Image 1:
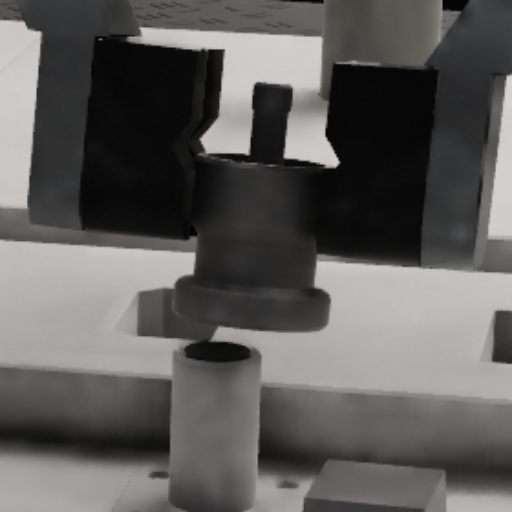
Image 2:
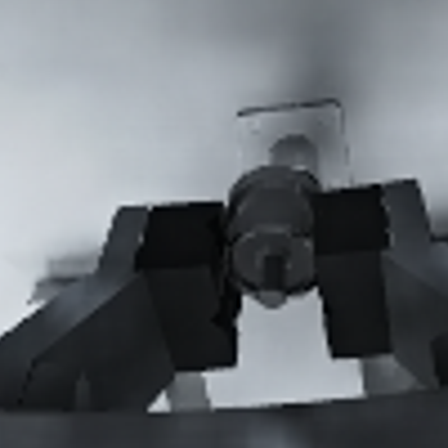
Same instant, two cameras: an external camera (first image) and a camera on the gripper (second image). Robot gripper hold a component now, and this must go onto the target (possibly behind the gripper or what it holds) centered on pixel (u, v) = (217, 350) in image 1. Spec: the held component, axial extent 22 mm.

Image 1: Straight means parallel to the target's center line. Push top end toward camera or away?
toward
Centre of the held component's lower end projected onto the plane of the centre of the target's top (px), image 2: (276, 197)
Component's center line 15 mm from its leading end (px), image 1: (266, 160)
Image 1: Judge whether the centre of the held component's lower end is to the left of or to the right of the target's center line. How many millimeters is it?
2.9 mm right
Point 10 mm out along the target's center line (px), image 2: (296, 219)
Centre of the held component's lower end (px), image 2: (276, 205)
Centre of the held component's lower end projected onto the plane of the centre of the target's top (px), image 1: (248, 351)
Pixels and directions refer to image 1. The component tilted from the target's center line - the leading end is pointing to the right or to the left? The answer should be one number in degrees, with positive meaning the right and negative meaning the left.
-4
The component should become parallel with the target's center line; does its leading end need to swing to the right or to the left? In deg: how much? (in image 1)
4° right
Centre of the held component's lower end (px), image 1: (249, 321)
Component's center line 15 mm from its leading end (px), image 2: (273, 266)
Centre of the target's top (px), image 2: (295, 192)
